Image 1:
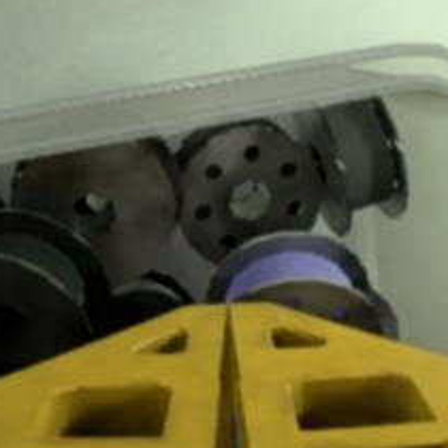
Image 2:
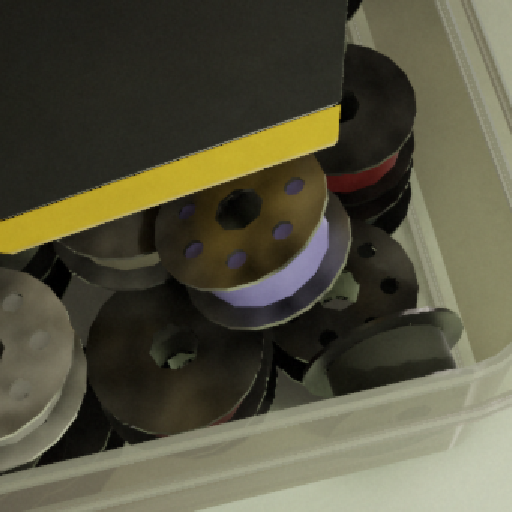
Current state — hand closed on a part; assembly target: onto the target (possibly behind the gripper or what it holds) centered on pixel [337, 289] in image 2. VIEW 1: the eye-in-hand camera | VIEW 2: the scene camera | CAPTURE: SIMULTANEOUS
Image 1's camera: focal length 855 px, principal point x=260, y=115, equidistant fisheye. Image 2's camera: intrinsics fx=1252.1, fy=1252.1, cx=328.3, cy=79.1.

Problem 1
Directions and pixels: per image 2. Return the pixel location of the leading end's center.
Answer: x=267, y=251

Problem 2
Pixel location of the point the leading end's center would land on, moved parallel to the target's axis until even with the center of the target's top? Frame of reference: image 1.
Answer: x=259, y=253

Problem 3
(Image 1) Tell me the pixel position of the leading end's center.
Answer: x=288, y=296

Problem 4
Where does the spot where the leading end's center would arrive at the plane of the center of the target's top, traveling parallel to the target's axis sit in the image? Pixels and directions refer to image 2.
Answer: x=275, y=305

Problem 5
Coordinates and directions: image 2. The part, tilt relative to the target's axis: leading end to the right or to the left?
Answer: right

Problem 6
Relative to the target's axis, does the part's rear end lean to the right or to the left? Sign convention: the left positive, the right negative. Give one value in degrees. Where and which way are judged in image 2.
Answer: 17

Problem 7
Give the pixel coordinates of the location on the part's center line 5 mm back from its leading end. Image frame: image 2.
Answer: x=251, y=227

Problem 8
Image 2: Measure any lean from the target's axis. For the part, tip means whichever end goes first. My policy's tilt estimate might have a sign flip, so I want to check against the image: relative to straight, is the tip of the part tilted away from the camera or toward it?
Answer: The tip is tilted toward the camera.

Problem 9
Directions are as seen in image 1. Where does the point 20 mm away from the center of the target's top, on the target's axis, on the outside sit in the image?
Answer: x=290, y=254

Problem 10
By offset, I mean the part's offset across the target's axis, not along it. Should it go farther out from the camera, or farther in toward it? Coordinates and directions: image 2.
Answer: Farther out from the camera, 1 mm.

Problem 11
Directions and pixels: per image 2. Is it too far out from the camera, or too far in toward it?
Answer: Too far in toward the camera, 1 mm.

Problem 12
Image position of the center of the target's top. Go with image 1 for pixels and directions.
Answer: x=250, y=200

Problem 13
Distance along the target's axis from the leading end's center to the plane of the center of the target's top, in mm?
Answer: 15 mm

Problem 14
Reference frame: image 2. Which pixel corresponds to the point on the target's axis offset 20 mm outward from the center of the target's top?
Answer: x=333, y=212
